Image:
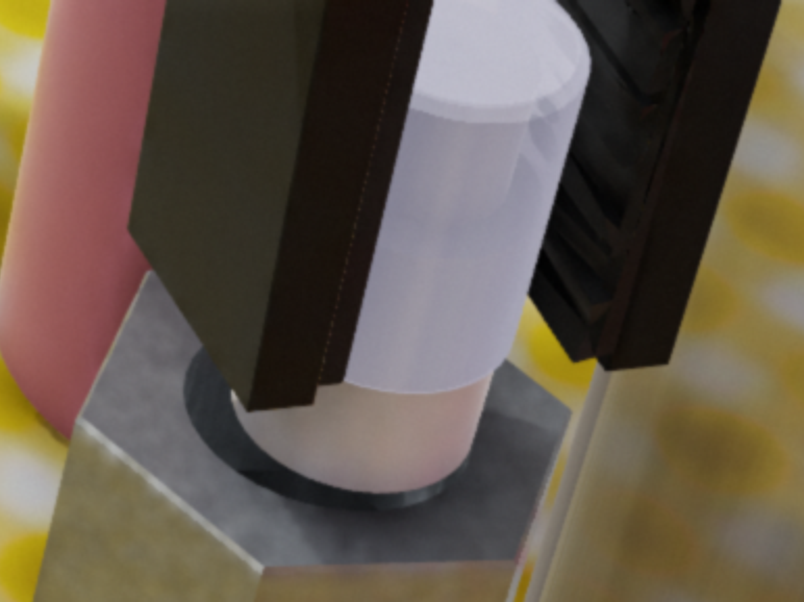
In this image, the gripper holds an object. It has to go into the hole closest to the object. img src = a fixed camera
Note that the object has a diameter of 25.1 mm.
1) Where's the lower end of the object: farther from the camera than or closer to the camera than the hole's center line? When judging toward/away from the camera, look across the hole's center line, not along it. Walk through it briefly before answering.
Leading end at (352, 409), hole at (328, 412)
Gap along the axis ≈ 3.0 mm
Pushed straight in, it lands at (346, 434)
Its miss has a component of 16.6 px closer to the camera
Scale that way ≈ 6.61 px/mm
Offset = 16.6 / 6.61 = 2.5 mm
Answer: closer
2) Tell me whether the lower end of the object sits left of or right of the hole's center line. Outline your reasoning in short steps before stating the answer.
Leading end at (352, 409), hole at (328, 412)
Gap along the axis ≈ 3.0 mm
Pushed straight in, it lands at (346, 434)
Its miss has a component of 22.4 px right
Scale that way ≈ 10.63 px/mm
Offset = 22.4 / 10.63 = 2.1 mm
Answer: right
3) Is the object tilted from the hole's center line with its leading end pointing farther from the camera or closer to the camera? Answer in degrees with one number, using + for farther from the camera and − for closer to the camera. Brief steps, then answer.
Leading end at (352, 409)
30 mm back along its center line: (422, 159)
If it were straight, that would be at (423, 157)
The difference has a component of 1.8 px closer to the camera
At about 6.49 px/mm, that's 1.8 / 6.49 = 0.3 mm
Its top leans asin(0.3 / 30) = 1° that way, so its leading end points farther from the camera
Answer: +1
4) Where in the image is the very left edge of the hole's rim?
(185, 372)
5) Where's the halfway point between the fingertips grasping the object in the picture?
(399, 288)
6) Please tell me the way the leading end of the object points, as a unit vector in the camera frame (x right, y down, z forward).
[-0.20, 0.73, 0.66]
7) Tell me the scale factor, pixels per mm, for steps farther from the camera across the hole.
6.6
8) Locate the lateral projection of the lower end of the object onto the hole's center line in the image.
(335, 387)
